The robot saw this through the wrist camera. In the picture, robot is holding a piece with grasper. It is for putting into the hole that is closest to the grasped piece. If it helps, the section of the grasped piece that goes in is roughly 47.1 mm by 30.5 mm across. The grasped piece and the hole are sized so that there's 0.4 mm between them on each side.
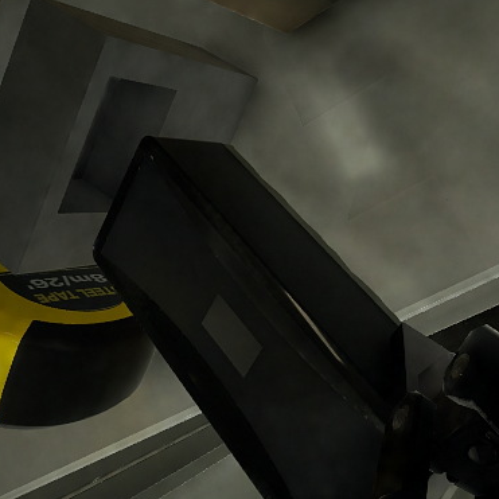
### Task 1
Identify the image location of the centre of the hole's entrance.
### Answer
x=119, y=149
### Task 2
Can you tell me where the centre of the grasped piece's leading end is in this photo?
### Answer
x=157, y=194
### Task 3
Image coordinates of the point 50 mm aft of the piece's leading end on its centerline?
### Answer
x=245, y=300
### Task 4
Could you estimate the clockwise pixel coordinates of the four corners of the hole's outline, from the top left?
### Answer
x=110, y=75, x=177, y=90, x=127, y=211, x=56, y=214
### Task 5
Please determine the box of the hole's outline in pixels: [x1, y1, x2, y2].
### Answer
[56, 75, 177, 214]
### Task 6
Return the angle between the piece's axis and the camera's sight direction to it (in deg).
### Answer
50°
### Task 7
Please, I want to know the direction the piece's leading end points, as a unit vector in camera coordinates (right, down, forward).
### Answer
[-0.65, -0.61, 0.45]
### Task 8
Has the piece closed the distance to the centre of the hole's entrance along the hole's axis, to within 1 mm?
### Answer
no
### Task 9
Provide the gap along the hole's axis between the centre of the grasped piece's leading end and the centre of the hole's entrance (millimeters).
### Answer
23 mm
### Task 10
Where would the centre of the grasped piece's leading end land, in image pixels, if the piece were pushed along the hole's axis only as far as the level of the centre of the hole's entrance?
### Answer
x=107, y=161
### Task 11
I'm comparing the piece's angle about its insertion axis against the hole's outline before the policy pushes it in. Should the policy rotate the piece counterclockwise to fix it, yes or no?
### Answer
No.
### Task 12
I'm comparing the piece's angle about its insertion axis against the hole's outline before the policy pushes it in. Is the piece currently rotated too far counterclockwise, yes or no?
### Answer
Yes.
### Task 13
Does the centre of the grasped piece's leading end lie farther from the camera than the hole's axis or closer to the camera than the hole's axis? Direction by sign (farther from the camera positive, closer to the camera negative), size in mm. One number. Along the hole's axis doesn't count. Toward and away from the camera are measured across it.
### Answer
-1
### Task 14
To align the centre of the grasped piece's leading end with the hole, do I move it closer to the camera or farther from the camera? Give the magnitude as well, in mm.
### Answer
farther, 1 mm
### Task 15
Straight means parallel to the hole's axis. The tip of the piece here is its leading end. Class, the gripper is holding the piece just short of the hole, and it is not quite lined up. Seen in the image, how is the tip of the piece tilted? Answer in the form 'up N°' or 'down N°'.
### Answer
up 13°
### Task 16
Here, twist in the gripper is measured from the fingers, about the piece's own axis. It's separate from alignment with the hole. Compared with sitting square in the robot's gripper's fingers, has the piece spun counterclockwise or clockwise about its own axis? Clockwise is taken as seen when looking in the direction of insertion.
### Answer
counterclockwise
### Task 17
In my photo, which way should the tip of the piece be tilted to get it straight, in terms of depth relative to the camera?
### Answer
Toward the camera
